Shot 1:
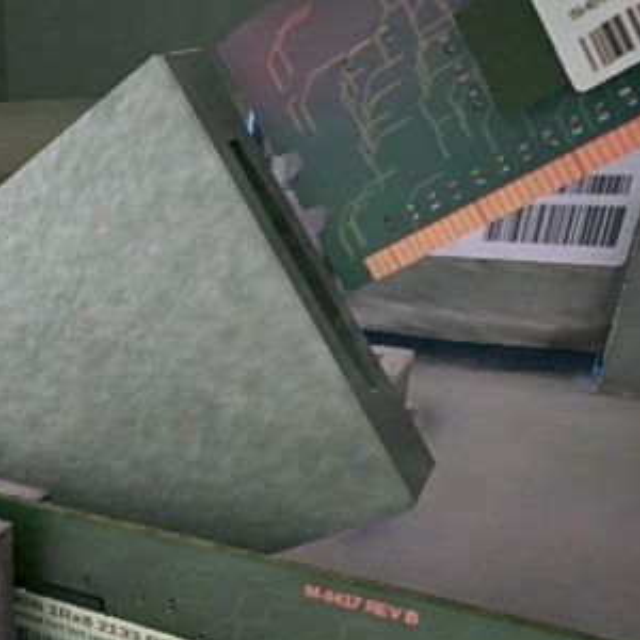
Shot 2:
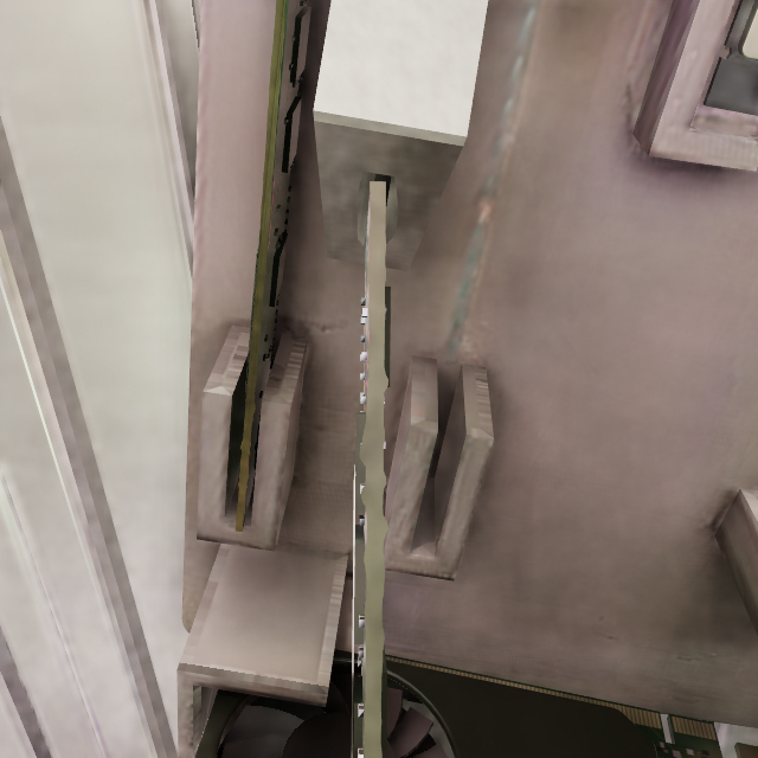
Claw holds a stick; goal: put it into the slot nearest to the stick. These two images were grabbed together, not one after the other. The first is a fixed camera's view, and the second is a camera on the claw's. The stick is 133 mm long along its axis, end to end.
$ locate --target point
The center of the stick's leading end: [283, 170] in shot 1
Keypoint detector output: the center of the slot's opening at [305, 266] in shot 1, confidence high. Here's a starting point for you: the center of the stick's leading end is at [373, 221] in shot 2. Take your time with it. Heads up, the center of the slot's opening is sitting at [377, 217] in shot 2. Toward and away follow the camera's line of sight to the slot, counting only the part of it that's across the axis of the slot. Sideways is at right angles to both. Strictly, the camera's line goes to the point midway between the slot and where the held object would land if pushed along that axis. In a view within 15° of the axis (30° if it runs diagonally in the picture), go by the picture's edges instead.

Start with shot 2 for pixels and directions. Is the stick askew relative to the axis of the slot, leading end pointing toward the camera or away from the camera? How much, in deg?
toward, 2°
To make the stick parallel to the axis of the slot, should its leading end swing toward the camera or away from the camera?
away
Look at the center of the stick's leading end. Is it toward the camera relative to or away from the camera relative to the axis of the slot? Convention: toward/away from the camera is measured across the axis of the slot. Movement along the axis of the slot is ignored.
toward
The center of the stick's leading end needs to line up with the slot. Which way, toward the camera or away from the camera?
away
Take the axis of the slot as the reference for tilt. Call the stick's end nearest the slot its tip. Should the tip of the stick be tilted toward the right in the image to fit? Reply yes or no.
yes
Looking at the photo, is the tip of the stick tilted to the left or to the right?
To the left.
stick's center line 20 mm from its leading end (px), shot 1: [482, 49]
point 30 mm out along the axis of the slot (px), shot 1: [617, 91]
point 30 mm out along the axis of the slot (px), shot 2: [334, 484]
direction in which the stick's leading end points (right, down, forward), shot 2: [0.01, -1.00, 0.02]
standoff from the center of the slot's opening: 3 mm
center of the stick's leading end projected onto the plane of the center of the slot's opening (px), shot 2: [378, 192]
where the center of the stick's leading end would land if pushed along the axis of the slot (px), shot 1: [259, 186]
